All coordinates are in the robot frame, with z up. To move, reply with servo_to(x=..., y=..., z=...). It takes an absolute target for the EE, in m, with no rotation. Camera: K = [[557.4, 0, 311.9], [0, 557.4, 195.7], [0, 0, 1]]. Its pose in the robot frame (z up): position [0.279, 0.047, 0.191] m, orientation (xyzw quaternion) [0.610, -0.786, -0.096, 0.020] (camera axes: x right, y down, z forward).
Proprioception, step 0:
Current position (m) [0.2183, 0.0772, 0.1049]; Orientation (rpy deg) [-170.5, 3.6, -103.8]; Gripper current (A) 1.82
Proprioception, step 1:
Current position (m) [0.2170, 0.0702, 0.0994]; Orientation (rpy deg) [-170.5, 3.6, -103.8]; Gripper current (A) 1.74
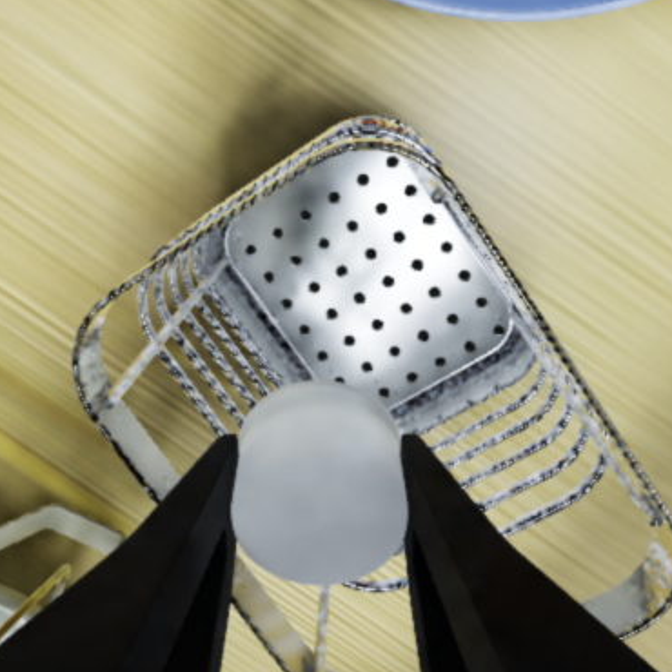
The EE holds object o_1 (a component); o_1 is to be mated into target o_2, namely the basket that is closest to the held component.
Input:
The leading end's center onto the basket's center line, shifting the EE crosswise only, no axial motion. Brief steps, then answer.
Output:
Now at [0.2170, 0.0702, 0.0994]
Move by [0.0014, -0.0108, 0.0000]
x: 0.2170 + 0.0014 = 0.2184
y: 0.0702 - 0.0108 = 0.0594
z: 0.0994 + 0.0000 = 0.0994
Answer: servo_to(x=0.2184, y=0.0594, z=0.0994)
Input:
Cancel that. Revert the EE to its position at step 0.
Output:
servo_to(x=0.2183, y=0.0772, z=0.1049)
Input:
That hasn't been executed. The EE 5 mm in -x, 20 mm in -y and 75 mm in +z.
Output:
servo_to(x=0.2120, y=0.0502, z=0.1744)
